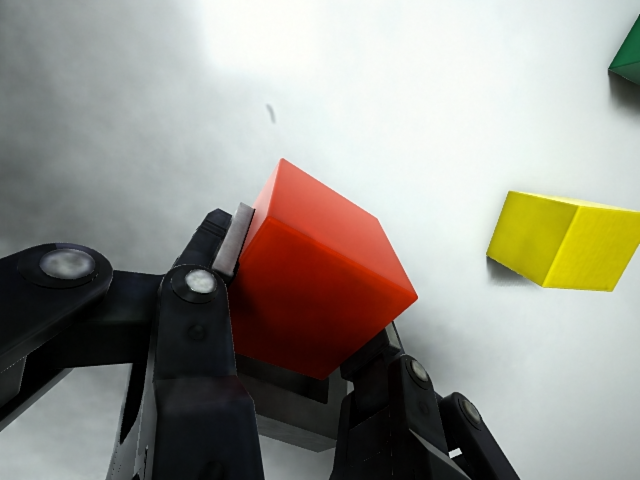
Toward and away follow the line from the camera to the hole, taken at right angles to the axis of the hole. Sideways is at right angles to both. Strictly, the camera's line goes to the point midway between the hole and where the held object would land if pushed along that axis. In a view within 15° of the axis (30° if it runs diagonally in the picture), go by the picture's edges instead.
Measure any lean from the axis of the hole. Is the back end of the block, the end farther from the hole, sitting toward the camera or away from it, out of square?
Away from it

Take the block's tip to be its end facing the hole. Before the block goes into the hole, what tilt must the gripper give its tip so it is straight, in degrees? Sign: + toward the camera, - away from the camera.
-10°

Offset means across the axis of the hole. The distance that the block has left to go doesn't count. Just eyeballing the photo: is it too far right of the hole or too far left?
It's too far left.

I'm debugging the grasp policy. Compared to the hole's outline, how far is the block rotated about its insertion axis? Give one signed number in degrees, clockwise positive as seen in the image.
-5°

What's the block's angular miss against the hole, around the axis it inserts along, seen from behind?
5 degrees counterclockwise
